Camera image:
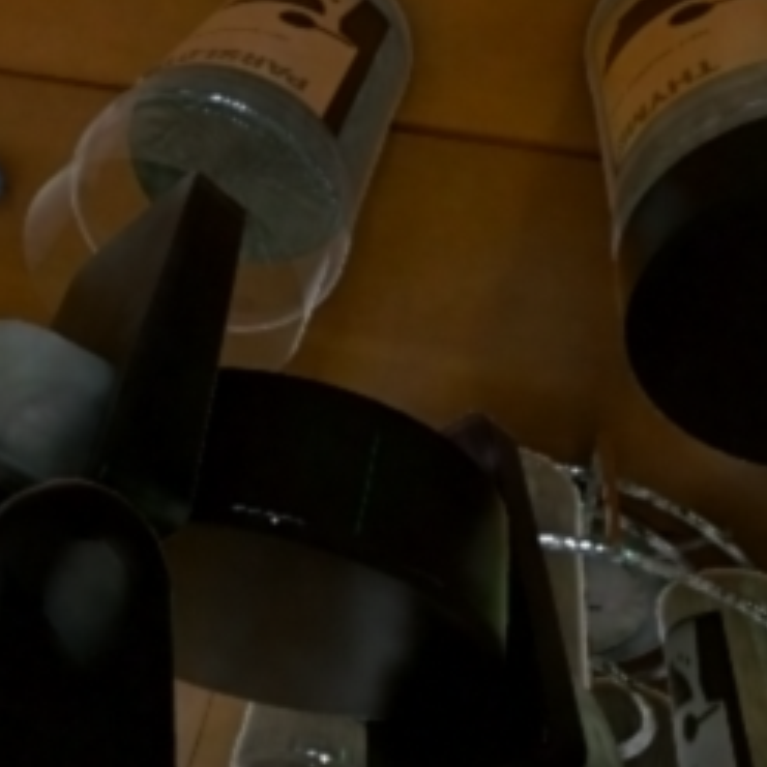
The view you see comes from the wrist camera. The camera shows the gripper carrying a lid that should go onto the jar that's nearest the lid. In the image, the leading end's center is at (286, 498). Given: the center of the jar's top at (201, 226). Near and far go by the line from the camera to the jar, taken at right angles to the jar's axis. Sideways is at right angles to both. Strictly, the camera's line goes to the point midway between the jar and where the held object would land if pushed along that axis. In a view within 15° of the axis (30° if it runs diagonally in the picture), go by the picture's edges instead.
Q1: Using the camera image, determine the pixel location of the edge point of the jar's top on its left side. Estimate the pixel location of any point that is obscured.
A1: (68, 162)
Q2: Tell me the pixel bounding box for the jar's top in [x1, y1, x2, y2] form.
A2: [67, 94, 342, 335]
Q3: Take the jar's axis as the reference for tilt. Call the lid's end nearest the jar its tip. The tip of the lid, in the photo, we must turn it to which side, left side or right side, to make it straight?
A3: right
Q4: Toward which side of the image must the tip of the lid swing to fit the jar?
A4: Right
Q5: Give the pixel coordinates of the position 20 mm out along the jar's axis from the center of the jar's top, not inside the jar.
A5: (141, 315)
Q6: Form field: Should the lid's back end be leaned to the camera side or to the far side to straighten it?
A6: The back end should be leaned 6.4° to the camera side.
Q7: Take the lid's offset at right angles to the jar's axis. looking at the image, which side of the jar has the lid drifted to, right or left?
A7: right
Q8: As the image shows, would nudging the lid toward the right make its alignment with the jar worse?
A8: Yes
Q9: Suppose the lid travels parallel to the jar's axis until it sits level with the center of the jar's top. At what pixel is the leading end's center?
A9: (360, 266)
